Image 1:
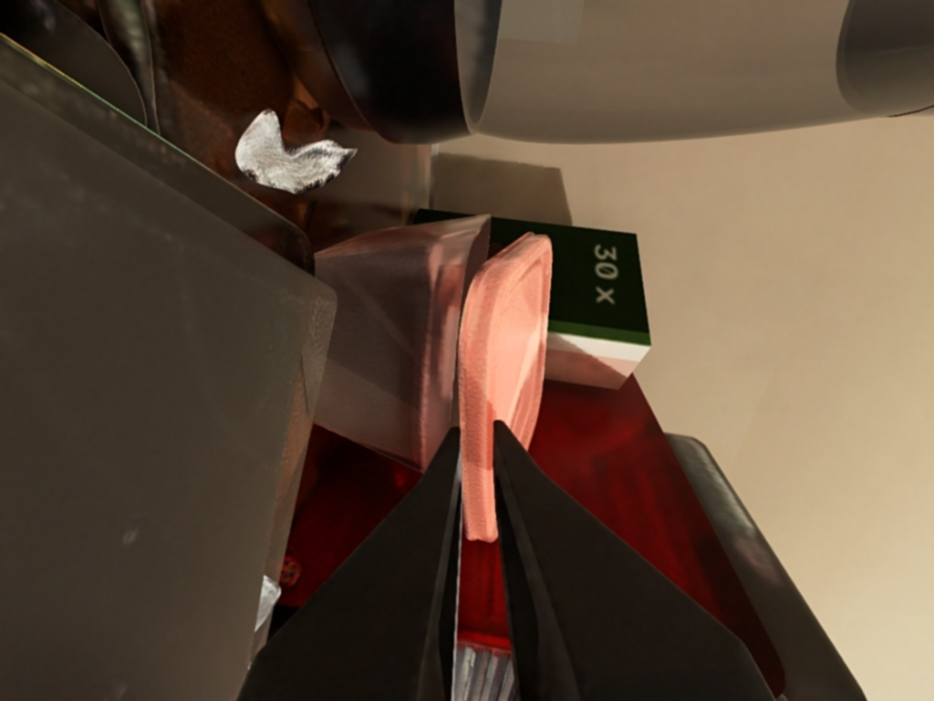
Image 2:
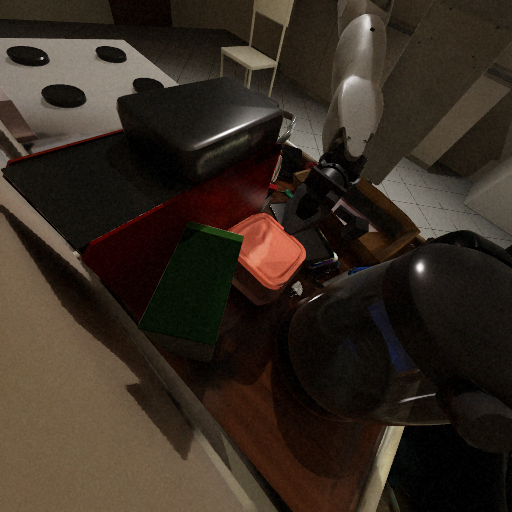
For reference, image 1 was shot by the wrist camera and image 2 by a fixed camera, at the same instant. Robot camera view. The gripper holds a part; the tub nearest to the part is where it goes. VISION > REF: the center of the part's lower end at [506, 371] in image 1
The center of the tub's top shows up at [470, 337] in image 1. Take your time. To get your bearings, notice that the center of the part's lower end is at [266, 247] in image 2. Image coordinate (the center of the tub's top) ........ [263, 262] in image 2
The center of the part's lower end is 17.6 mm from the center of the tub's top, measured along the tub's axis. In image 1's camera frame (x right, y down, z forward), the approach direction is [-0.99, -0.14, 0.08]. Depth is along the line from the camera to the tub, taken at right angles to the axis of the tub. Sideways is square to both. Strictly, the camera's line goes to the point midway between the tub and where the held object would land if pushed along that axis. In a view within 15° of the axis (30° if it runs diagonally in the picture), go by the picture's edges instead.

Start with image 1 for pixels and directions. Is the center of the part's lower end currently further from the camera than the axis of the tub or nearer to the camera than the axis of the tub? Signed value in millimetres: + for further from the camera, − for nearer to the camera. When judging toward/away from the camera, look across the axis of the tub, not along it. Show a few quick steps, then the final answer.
Image 1: leading end at [506, 371], tub at [470, 337]
Image 2: leading end at [266, 247], tub at [263, 262]
Let g be the gap along the axis, d the offset away from image 1's camera, and s the offset downward in image 1
s ≈ 12.6 mm
In image 1 it looks 17.1 mm out along the axis: 1.0 g + 0.07 d = 17.1
In image 2 it looks -5.4 mm across the axis (right is positive): -0.68 d - 0.73 s = -5.4
Solving: g = 17.5 mm, d = -5.6 mm
=> -5.6
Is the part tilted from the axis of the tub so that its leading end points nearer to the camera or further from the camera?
Further
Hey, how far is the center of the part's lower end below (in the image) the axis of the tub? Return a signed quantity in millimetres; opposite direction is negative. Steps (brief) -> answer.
Leading end at [506, 371], tub at [470, 337]
Gap along the axis ≈ 17.6 mm
Pushed straight on, it lands at [465, 365]
Its miss has a component of 28.8 px toward the bottom of the picture
Scale that way ≈ 2.29 px/mm
Offset = 28.8 / 2.29 = 12.6 mm
=> 12.6
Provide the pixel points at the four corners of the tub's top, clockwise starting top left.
[493, 208], [473, 374], [441, 506], [464, 247]
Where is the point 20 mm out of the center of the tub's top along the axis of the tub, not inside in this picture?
[515, 343]
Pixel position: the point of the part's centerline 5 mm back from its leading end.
[517, 373]
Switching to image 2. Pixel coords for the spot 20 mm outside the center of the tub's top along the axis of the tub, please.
[267, 255]
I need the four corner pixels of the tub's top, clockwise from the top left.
[215, 261], [259, 225], [307, 262], [269, 309]
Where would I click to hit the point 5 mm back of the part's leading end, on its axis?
[268, 245]
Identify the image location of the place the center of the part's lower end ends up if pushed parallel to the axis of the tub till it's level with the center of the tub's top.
[263, 254]
